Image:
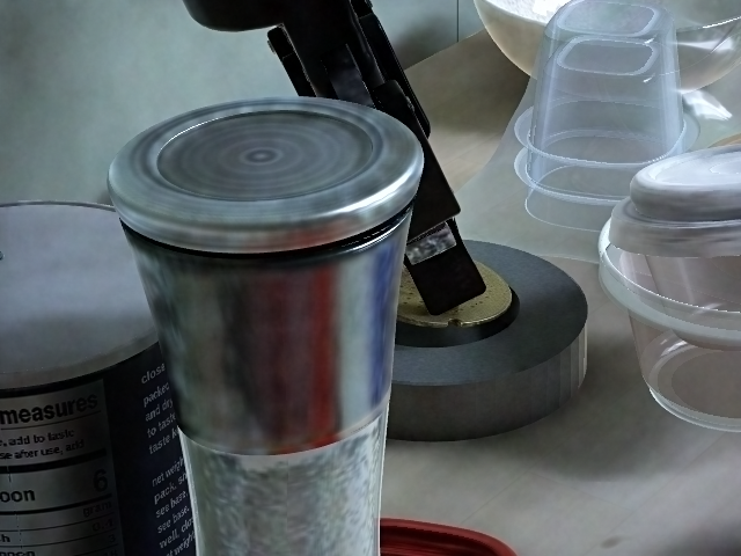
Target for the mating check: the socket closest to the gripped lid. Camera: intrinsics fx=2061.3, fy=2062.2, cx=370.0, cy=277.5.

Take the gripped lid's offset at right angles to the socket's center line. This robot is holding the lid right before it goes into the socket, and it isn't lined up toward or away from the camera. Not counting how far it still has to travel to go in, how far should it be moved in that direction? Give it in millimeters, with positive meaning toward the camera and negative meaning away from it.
+1 mm
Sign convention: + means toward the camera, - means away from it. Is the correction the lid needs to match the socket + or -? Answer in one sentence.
The correction is +.
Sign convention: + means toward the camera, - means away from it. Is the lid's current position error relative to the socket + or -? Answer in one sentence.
The error is -.
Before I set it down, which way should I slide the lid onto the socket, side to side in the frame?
Right
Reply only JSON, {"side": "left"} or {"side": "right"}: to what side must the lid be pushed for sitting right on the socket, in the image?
{"side": "right"}
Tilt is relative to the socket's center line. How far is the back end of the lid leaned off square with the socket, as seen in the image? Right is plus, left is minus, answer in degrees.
10°
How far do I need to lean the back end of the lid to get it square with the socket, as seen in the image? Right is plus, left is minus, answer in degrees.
-10°
